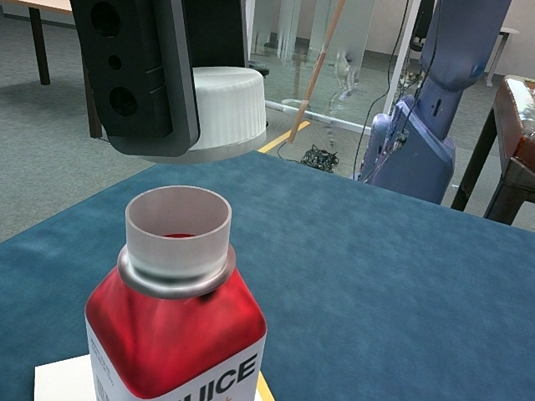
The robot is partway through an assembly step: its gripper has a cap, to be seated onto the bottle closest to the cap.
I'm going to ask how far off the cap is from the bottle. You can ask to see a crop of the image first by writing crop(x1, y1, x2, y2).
crop(80, 40, 320, 280)
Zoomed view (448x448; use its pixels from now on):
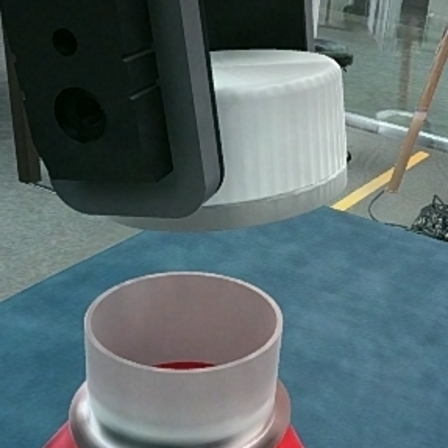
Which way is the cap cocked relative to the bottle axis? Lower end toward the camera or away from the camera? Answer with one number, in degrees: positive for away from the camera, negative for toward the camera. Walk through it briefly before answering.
If it were straight, the cap would be seen about 68° from end-on
It's seen about 73° from end-on
Its tail end leans 73 - 68 = 5° away from the camera, so its lower end points toward the camera
Answer: -5
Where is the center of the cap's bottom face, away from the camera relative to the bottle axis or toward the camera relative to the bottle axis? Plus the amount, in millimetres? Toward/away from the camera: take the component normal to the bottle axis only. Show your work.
Lower end at (224, 188), bottle at (186, 315)
Gap along the axis ≈ 23.7 mm
Pushed straight on, it lands at (220, 309)
Its miss has a component of 7.3 px away from the camera
Scale that way ≈ 2.9 px/mm
Offset = 7.3 / 2.9 = 2.5 mm
Answer: 2.5 mm away
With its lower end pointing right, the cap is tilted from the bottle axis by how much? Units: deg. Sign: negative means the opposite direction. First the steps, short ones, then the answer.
Lower end at (224, 188)
10 mm back along its center line: (217, 129)
If it were straight, that would be at (227, 130)
The difference has a component of 9.8 px left
At about 6.29 px/mm, that's 9.8 / 6.29 = 1.6 mm
Its tail end leans asin(1.6 / 10) = 9° that way, so its lower end points right
Answer: 9
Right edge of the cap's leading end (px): (346, 177)
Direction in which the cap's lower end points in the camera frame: [0.05, 0.89, 0.45]
